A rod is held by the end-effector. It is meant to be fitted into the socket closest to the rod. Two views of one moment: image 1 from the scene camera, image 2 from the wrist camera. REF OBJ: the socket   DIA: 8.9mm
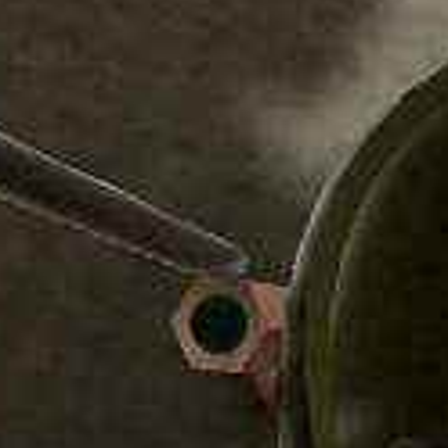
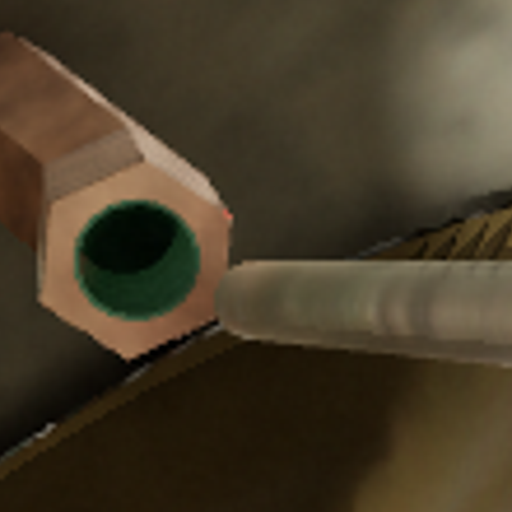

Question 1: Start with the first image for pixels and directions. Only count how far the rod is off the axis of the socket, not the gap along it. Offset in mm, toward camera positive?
2 mm

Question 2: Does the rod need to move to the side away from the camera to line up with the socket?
Yes

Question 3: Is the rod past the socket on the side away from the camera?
No

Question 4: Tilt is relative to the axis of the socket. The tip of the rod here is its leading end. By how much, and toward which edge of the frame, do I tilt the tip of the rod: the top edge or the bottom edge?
8° toward the top edge

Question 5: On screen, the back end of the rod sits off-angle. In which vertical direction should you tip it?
Down

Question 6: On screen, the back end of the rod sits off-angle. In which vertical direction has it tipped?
Up

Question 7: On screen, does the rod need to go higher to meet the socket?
No

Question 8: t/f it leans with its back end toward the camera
false

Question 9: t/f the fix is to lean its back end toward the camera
true
